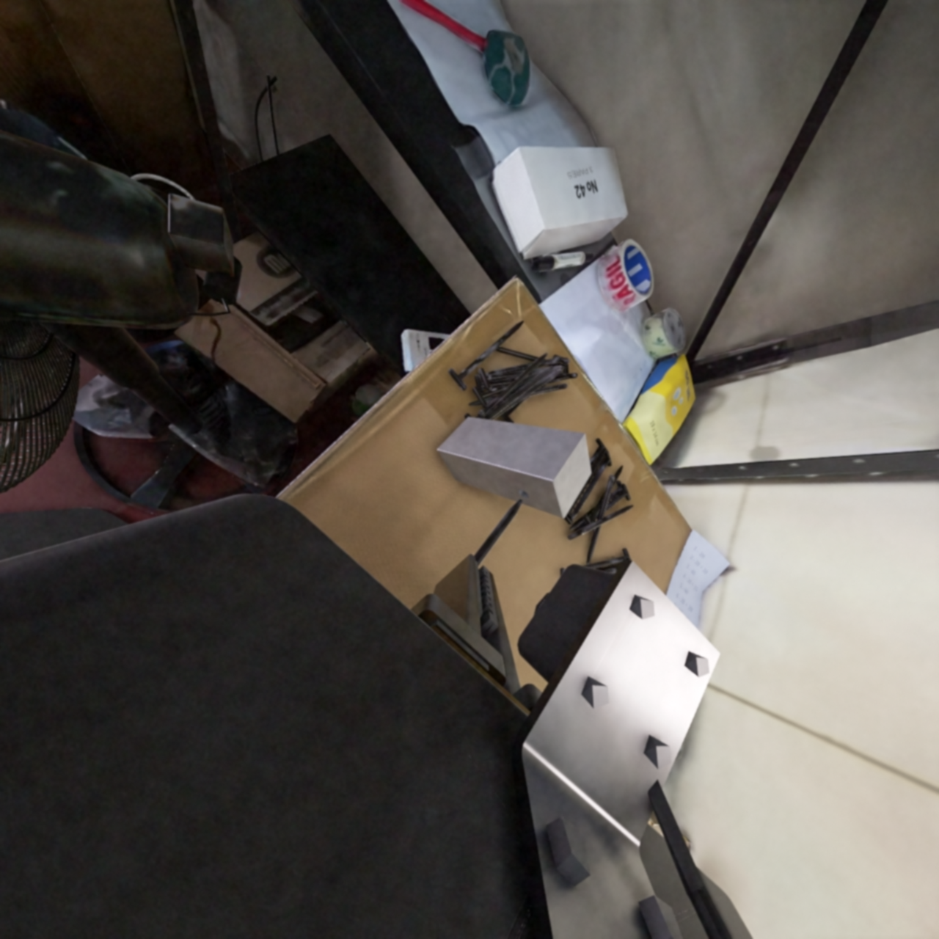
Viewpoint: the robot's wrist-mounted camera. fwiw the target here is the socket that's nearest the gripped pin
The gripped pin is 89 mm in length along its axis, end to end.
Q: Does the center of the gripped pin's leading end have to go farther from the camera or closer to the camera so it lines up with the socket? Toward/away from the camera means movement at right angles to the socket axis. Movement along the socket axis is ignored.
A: Farther
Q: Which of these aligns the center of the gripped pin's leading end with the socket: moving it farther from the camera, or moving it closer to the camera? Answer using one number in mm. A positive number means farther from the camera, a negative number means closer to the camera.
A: 4.2
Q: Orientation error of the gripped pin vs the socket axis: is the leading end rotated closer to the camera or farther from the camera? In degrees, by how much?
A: Farther, 1 deg
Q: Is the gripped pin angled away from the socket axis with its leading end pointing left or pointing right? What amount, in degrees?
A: Right, 1 deg
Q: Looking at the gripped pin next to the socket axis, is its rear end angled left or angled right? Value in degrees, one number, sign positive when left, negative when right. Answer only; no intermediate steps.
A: 1
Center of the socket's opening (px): [523, 494]
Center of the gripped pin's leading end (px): [521, 499]
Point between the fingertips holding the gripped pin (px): [464, 580]
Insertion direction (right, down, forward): [0.59, -0.69, 0.41]
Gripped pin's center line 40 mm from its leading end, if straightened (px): [480, 557]
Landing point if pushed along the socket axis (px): [526, 492]
